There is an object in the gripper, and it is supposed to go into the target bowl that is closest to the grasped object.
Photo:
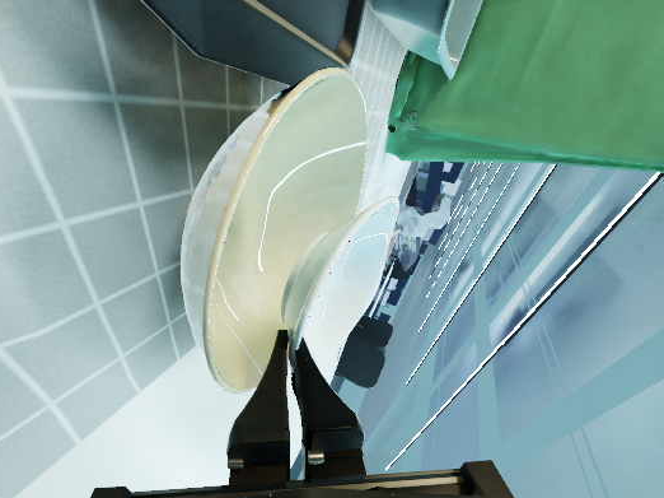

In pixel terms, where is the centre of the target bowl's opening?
(310, 259)
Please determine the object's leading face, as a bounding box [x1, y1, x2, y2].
[280, 230, 339, 326]
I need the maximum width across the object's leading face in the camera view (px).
105 px
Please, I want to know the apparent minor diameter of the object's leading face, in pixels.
40 px
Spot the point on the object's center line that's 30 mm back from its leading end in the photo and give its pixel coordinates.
(348, 298)
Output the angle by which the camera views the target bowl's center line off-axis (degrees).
72°
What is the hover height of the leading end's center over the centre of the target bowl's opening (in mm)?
10.9 mm
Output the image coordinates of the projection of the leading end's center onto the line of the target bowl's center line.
(323, 264)
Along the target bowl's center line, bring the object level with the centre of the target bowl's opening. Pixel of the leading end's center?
(299, 275)
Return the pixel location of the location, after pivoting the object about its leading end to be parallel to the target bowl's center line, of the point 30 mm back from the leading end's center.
(350, 296)
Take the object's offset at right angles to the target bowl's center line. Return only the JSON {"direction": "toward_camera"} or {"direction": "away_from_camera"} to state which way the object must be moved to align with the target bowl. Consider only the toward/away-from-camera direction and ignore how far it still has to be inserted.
{"direction": "away_from_camera"}
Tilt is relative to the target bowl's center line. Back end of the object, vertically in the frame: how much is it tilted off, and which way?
3°, down
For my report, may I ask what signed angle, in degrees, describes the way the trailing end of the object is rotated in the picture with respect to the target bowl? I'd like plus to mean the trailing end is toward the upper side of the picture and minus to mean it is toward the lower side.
-3°
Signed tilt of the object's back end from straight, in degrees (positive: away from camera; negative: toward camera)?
-7°
